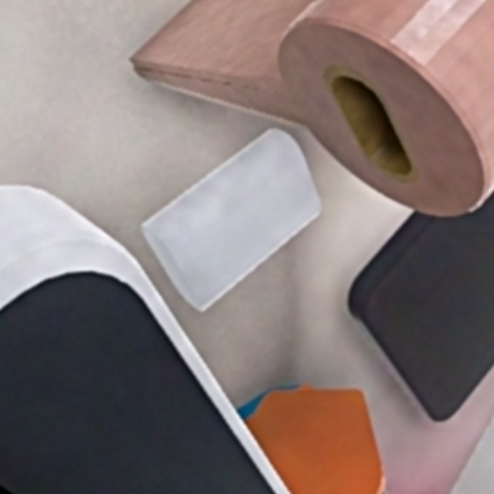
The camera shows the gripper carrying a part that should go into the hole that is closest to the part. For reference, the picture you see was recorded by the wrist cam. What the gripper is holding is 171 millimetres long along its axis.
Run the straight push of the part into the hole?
No. Tilt the part's rear end 7° to the right and 8° further from the camera, pivoting on its leading end. Move the part 3.2 mm to the right and 15.1 mm nearer to the camera. Then guide it straight in.
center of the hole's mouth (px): [371, 128]
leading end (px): [295, 172]
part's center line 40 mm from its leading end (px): [52, 368]
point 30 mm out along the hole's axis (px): [188, 324]
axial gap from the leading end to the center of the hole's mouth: 4.9 mm
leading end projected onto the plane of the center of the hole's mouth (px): [318, 147]
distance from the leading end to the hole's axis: 15.4 mm
